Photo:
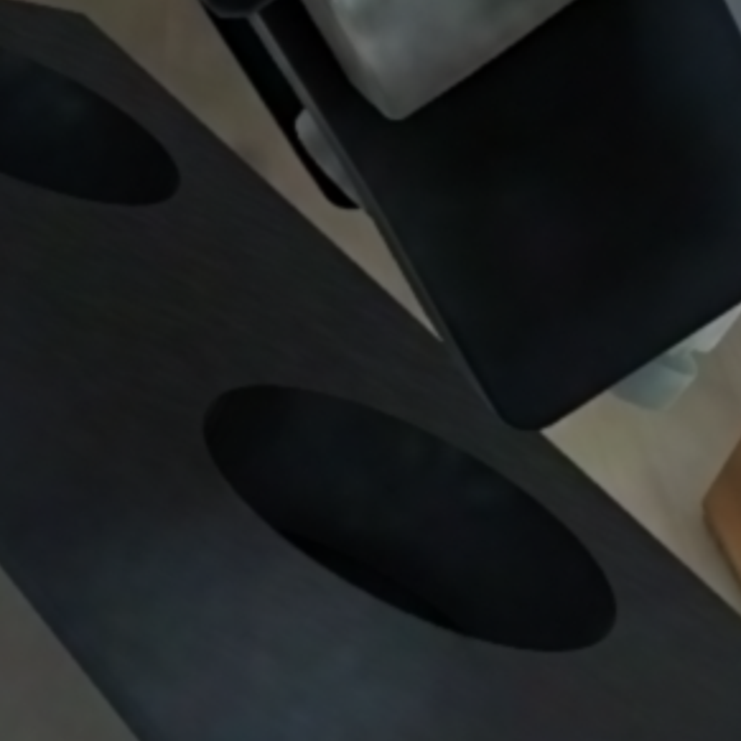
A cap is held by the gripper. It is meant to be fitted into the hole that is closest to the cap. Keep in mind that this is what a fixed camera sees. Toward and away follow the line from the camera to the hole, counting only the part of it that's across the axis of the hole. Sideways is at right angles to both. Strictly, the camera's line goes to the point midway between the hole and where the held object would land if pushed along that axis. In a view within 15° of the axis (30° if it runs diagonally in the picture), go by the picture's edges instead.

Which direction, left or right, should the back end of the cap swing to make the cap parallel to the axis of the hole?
left
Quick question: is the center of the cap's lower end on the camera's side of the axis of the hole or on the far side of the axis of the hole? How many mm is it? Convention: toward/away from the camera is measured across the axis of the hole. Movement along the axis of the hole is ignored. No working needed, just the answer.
camera's side, 3 mm
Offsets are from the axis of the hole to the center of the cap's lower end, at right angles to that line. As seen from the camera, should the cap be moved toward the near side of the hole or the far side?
far
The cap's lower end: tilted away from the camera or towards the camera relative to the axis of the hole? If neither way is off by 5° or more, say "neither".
towards
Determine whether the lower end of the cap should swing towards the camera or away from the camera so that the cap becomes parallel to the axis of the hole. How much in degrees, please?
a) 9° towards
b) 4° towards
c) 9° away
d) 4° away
c
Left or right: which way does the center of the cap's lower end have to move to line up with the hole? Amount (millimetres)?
right, 4 mm
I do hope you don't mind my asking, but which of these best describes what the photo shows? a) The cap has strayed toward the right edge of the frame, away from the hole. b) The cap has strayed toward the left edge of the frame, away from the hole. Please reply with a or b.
b
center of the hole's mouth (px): (410, 511)
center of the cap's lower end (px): (479, 264)
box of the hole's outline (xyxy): [204, 385, 616, 651]
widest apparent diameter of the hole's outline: 461 px
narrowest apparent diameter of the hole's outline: 171 px
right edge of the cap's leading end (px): (666, 409)
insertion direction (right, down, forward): [-0.38, 0.81, 0.45]
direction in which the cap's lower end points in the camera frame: [-0.57, 0.75, 0.33]
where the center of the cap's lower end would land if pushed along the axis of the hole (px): (350, 498)
